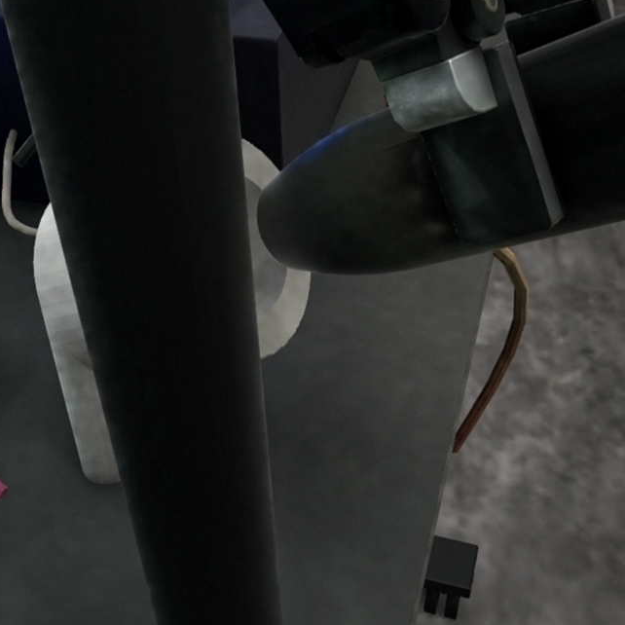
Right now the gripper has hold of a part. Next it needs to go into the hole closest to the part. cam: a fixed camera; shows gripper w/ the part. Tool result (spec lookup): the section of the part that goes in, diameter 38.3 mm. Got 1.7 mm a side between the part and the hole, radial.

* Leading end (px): (287, 224)
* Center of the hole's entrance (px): (239, 244)
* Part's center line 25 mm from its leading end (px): (356, 202)
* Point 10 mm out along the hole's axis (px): (266, 237)
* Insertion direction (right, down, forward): [-0.75, 0.18, 0.64]
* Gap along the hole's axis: 17.1 mm
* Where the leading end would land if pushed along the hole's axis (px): (240, 236)

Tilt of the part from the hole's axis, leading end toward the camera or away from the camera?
Away

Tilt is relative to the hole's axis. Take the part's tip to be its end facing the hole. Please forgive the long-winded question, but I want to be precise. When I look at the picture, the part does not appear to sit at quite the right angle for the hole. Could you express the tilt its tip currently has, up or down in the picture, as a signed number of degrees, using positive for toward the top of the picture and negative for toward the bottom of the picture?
-2°

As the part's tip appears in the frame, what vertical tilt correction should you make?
Tip tilted up

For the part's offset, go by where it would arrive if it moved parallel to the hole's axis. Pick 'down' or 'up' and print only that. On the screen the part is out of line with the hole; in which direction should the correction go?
down

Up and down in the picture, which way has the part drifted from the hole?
Up
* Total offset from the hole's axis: 2.3 mm
